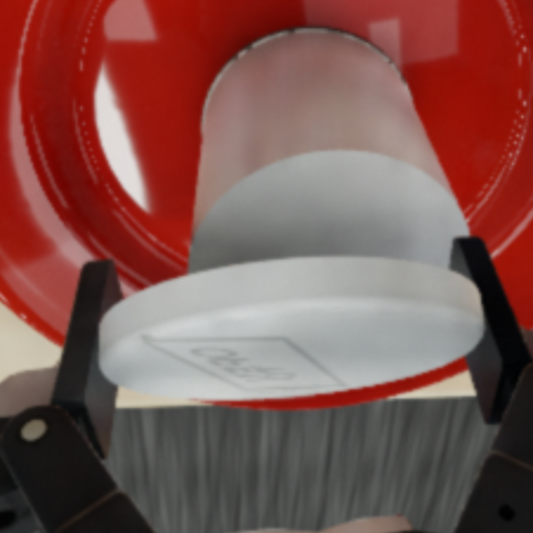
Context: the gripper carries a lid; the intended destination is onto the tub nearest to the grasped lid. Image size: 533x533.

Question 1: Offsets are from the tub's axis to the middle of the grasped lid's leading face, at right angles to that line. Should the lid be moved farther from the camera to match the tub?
Yes
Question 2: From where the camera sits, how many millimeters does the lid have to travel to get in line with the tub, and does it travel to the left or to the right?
10.4 mm, to the right
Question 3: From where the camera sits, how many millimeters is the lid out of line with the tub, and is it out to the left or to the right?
10.4 mm, to the left
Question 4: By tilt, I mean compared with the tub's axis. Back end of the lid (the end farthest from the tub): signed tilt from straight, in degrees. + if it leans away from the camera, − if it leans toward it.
32°
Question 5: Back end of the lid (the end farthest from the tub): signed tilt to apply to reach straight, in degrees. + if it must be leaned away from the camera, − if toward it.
-32°
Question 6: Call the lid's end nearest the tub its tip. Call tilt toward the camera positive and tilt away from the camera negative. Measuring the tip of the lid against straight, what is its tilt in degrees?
+32°
